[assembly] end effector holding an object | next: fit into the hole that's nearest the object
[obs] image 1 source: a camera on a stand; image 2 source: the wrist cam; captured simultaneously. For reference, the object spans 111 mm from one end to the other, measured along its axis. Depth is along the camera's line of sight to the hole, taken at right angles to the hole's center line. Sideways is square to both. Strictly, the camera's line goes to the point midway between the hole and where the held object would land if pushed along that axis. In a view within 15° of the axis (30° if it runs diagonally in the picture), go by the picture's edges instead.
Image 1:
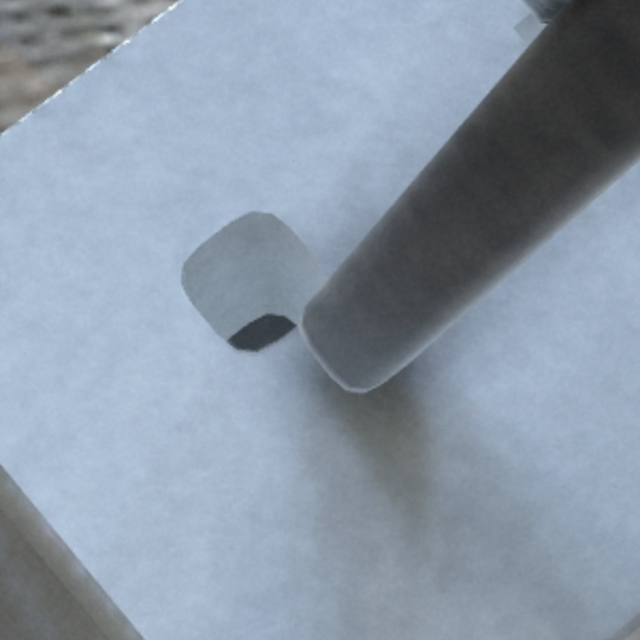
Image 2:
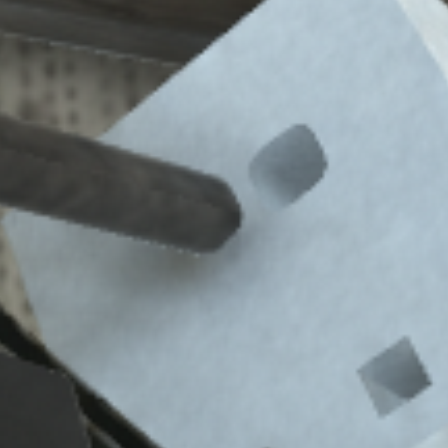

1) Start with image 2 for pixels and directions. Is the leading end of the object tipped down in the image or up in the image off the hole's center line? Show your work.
Leading end at (217, 218)
20 mm back along its center line: (79, 181)
If it were straight, that would be at (97, 140)
The difference has a component of 44.0 px down in the image
At about 10.42 px/mm, that's 44.0 / 10.42 = 4.2 mm
Its tail end leans asin(4.2 / 20) = 12° that way, so its leading end points up in the image
Final answer: Up

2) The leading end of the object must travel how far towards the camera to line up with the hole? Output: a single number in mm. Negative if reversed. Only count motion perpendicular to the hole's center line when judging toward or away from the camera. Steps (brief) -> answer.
Image 2: leading end at (217, 218), hole at (287, 167)
Image 1: leading end at (358, 333), hole at (254, 281)
Let g be the gap along the axis, d the offset away from image 2's camera, and s the offset downward in image 2
s ≈ 8.3 mm
In image 2 it looks 2.6 mm out along the axis: 0.67 g + 0.74 d - 0.02 s = 2.6
In image 1 it looks -4.4 mm out along the axis: 0.29 g - 0.77 d - 0.57 s = -4.4
Solving: g = 3.3 mm, d = 0.8 mm
Final answer: 0.8

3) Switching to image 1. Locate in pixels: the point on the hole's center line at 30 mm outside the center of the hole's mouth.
(230, 130)

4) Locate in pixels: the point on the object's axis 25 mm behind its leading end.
(443, 248)

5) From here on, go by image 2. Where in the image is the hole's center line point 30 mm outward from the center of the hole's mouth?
(107, 40)

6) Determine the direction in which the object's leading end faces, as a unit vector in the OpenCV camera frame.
[0.76, 0.19, 0.62]

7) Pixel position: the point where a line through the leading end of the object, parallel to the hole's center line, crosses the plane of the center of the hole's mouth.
(236, 230)

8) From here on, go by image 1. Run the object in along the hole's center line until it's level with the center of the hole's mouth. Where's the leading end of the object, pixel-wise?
(359, 346)
